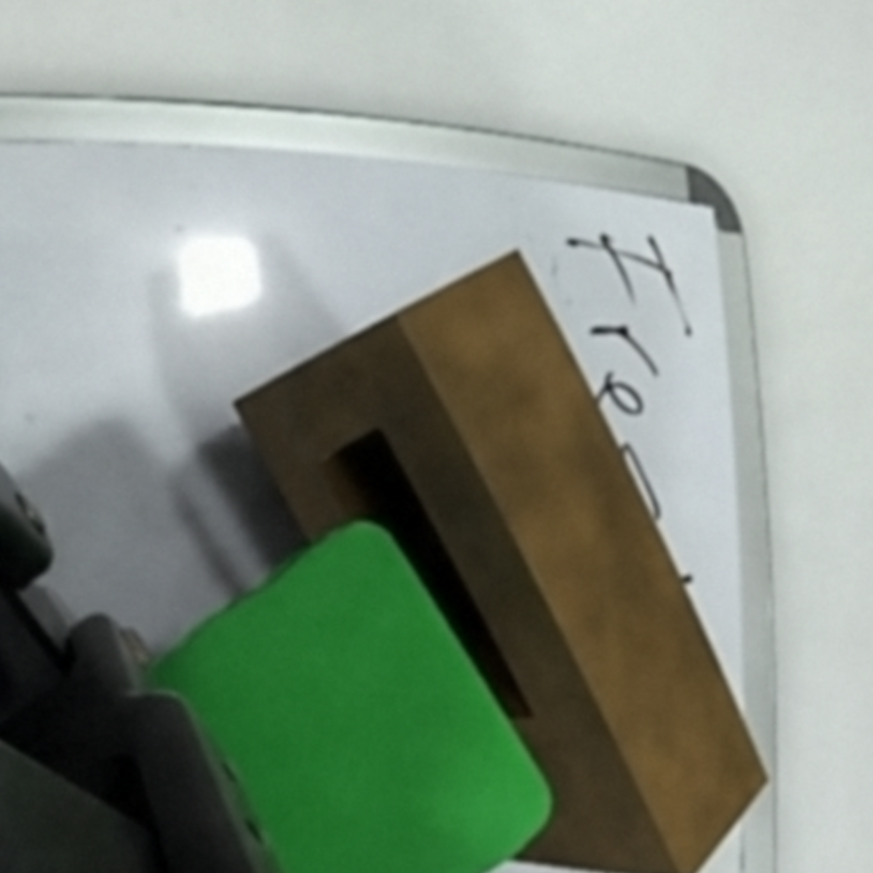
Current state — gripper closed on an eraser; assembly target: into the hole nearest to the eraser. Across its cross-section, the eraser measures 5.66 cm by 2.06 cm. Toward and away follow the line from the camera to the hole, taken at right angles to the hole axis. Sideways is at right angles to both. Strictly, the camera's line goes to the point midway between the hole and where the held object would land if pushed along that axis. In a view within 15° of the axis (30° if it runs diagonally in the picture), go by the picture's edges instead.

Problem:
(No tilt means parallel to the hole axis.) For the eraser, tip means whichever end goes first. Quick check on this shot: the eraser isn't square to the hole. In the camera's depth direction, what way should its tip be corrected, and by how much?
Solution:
Away from the camera, 16.7°
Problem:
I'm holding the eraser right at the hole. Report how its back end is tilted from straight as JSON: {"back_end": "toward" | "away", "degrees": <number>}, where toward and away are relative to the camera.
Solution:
{"back_end": "away", "degrees": 16.7}
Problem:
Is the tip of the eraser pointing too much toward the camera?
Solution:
Yes
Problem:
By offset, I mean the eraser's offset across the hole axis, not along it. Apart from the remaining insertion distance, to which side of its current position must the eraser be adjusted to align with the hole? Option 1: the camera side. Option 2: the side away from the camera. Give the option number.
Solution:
2
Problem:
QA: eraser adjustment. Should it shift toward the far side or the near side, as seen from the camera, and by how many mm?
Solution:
Far side, 16.0 mm
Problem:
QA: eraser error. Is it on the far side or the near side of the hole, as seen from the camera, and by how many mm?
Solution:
Near side, 16.0 mm
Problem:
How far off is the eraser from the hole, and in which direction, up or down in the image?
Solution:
12.7 mm down
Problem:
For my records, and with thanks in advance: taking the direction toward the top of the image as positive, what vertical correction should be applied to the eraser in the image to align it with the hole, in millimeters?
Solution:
+12.7 mm
